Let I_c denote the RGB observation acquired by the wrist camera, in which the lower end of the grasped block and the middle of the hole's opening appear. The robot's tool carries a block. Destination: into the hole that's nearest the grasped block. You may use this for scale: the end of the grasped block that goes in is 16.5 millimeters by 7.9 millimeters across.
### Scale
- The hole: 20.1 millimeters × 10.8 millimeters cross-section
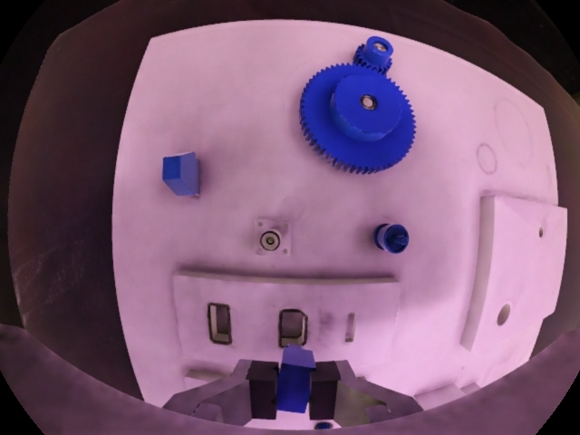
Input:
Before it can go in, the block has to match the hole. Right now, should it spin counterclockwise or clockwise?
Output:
counterclockwise

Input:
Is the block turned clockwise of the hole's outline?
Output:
Yes.

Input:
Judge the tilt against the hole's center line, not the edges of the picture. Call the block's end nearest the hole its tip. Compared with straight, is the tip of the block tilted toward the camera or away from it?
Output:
The tip is tilted 10° away from the camera.

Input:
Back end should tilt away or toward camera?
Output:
away

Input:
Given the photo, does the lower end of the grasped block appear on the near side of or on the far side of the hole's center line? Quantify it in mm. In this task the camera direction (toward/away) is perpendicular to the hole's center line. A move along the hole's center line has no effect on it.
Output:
Far side, 8.7 mm

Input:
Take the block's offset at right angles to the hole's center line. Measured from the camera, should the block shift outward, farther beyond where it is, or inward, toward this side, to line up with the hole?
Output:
Inward

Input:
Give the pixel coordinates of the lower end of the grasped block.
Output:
(293, 359)

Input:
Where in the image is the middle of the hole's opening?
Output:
(293, 330)

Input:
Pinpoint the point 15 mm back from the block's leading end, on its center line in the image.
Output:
(293, 375)

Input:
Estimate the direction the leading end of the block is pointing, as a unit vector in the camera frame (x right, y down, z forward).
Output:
[0.02, 0.18, 0.98]

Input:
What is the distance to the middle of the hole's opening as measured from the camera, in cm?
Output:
11.5 cm

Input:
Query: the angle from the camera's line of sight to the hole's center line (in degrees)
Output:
29 degrees

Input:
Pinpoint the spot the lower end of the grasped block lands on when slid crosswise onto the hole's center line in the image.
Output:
(293, 344)

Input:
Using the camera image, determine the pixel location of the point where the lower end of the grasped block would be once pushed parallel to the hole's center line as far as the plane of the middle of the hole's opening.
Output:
(293, 344)

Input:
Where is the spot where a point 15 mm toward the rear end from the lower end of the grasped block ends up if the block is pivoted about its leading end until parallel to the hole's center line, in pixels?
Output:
(294, 380)
